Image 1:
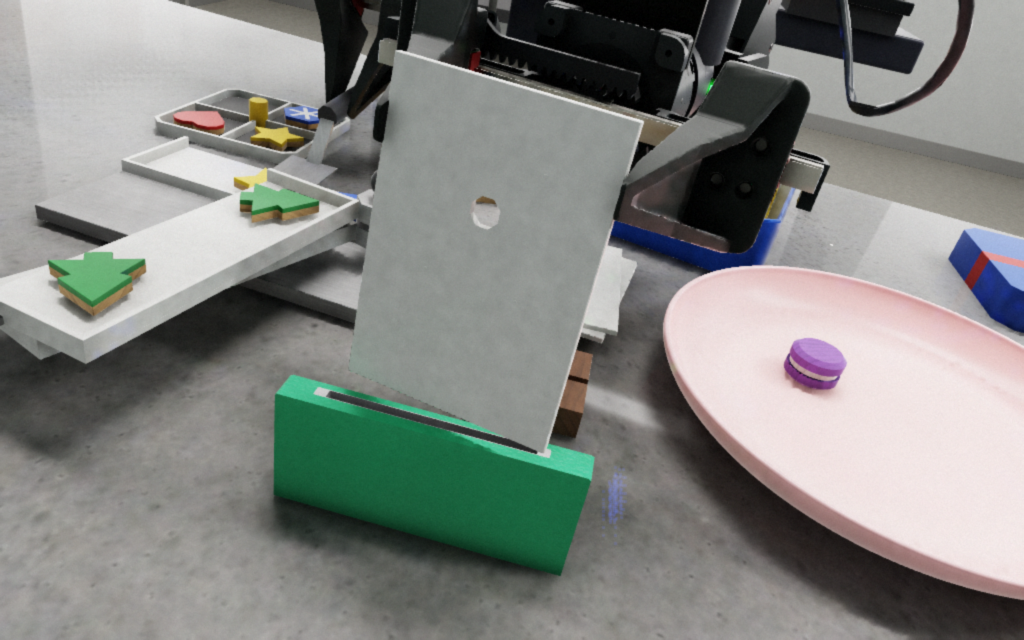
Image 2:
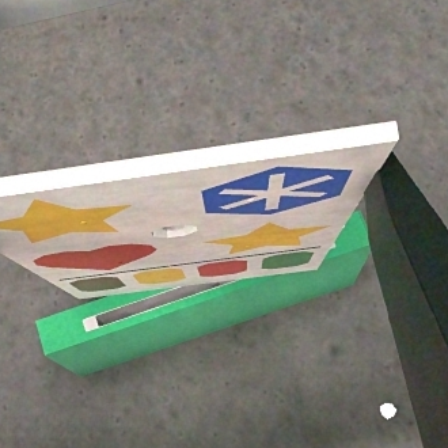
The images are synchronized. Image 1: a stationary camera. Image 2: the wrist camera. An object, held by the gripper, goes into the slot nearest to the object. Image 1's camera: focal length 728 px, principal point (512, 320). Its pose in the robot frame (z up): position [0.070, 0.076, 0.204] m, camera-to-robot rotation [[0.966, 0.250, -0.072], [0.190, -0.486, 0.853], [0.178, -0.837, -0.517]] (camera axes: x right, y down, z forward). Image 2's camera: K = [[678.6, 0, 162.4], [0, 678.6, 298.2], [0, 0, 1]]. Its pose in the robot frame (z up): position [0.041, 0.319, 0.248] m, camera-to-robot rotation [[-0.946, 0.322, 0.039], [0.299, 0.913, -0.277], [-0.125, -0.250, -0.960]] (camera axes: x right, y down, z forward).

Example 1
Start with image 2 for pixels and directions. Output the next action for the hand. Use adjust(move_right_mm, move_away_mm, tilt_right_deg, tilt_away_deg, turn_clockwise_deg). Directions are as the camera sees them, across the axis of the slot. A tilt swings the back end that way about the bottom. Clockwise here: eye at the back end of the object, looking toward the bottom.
adjust(3.4, -0.1, 1, 7, -12)
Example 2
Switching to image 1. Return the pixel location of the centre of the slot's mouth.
(431, 421)
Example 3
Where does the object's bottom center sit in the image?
(443, 408)
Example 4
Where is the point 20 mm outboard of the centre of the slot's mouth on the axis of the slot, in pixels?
(439, 373)
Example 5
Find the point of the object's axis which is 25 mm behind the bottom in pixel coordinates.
(458, 342)
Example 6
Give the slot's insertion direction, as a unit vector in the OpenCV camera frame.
[-0.18, 0.84, 0.52]
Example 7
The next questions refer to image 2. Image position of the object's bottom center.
(195, 279)
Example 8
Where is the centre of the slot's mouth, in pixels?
(207, 283)
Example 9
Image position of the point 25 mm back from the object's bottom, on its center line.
(189, 264)
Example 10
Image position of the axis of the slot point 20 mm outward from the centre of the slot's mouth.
(203, 264)
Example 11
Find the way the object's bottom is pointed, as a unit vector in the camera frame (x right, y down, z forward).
[0.11, 0.14, 0.98]
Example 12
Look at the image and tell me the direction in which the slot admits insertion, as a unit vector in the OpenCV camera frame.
[0.13, 0.25, 0.96]
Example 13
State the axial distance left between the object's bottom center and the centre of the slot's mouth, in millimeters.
7
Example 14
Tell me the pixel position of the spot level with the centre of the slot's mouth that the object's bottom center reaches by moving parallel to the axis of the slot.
(197, 286)
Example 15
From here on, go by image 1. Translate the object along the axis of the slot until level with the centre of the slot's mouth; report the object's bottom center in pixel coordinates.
(441, 425)
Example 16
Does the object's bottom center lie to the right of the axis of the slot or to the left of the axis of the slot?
Right
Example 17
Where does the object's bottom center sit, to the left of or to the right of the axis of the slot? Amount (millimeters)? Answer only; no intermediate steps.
3 mm right
